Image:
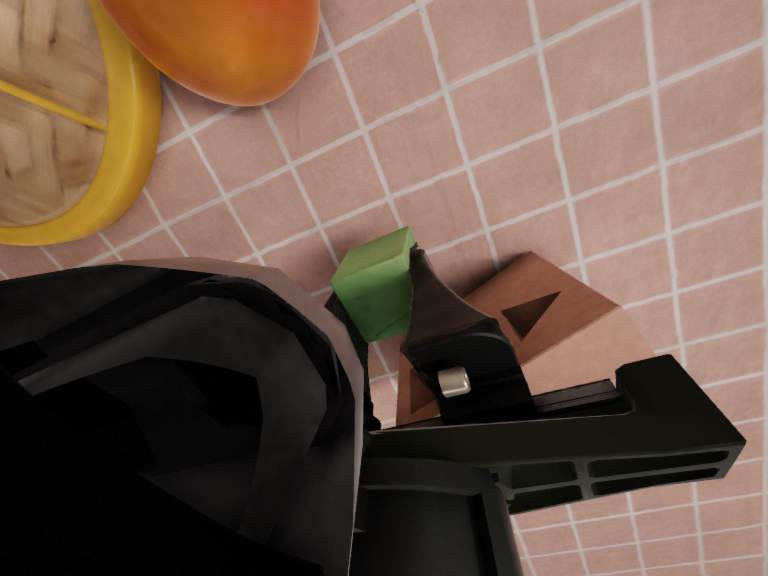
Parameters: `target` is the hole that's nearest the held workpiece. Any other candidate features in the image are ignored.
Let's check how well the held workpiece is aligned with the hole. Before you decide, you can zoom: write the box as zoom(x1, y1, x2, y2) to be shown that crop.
zoom(250, 200, 540, 490)
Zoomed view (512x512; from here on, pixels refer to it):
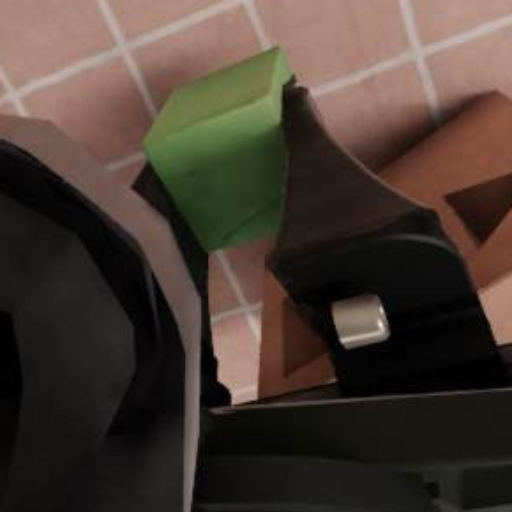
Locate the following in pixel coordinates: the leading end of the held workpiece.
[269, 198]
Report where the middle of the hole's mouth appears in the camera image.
[329, 304]
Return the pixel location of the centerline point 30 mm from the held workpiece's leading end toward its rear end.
[220, 108]
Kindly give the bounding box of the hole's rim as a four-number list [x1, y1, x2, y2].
[282, 239, 392, 380]
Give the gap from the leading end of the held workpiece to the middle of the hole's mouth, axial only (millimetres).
35.6 mm
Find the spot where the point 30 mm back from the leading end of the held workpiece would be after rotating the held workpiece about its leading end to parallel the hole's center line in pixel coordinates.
[196, 119]
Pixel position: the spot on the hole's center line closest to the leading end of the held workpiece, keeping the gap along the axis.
[248, 219]
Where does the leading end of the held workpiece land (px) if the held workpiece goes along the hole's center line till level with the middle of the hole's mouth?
[349, 284]
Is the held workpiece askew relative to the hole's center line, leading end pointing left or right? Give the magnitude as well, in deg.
Left, 12°
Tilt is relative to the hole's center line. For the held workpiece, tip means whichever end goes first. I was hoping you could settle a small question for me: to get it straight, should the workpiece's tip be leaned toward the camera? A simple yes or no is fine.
Yes
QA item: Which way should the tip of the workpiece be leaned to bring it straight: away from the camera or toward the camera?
The tip should be leaned 13° toward the camera.
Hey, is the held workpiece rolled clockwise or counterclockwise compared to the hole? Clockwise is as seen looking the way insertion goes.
Clockwise
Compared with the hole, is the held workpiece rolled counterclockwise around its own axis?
No
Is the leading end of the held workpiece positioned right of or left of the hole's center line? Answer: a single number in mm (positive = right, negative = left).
8.1
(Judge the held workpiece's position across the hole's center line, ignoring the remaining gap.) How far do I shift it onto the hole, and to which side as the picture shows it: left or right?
8.1 mm to the left
